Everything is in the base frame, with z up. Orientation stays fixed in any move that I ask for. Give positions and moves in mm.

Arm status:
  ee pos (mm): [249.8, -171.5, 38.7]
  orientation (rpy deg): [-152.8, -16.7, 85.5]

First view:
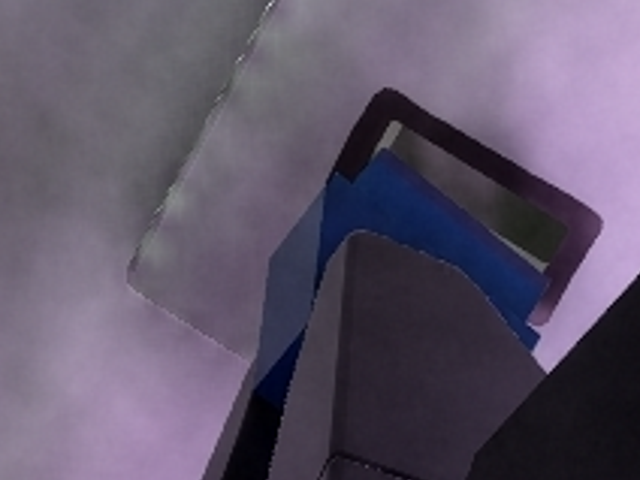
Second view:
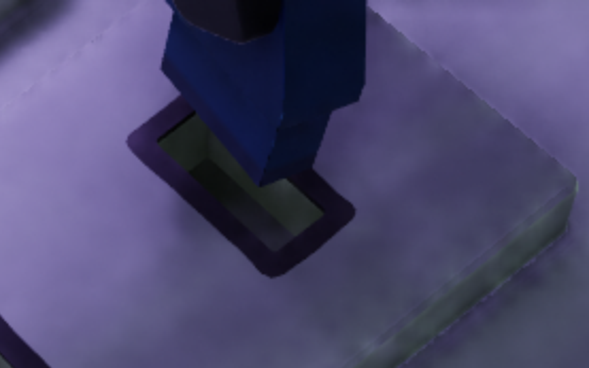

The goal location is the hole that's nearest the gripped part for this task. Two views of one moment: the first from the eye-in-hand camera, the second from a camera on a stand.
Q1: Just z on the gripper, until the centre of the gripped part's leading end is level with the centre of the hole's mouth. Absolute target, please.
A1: [249.8, -171.5, 29.2]

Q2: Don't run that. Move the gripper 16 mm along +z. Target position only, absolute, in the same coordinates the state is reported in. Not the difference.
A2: [249.8, -171.5, 54.7]
